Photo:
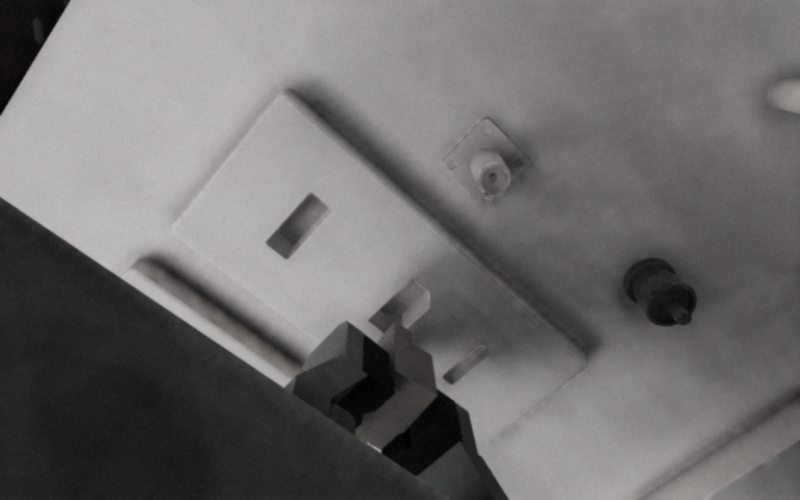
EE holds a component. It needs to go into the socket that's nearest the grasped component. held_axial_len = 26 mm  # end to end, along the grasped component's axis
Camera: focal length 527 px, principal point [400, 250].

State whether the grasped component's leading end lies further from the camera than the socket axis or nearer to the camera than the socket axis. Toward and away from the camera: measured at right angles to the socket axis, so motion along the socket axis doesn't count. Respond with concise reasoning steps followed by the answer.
Leading end at [389, 349], socket at [402, 310]
Gap along the axis ≈ 6.7 mm
Pushed straight in, it lands at [389, 336]
Its miss has a component of 25.8 px further from the camera
Scale that way ≈ 2.98 px/mm
Offset = 25.8 / 2.98 = 8.7 mm
Answer: further
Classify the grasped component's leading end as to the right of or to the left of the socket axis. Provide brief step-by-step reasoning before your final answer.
Leading end at [389, 349], socket at [402, 310]
Gap along the axis ≈ 6.7 mm
Pushed straight in, it lands at [389, 336]
Its miss has a component of 12.4 px to the left
Scale that way ≈ 3.47 px/mm
Offset = 12.4 / 3.47 = 3.6 mm
Answer: left
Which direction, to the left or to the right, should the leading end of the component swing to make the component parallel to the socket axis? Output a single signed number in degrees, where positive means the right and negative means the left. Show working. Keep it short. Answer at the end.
Leading end at [389, 349]
20 mm back along its center line: [389, 396]
If it were straight, that would be at [387, 396]
The difference has a component of 2.5 px to the right
At about 4.08 px/mm, that's 2.5 / 4.08 = 0.6 mm
Its rear end leans asin(0.6 / 20) = 2° that way, so its leading end points to the left
Answer: 2
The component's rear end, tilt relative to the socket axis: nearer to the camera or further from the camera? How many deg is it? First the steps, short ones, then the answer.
If it were straight, the component would be seen about 35° from end-on
It's seen about 35° from end-on
Its rear end leans 35 - 35 = 0°
Answer: 0°
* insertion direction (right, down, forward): [0.00, -0.40, 0.91]
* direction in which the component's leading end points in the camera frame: [-0.03, -0.41, 0.91]
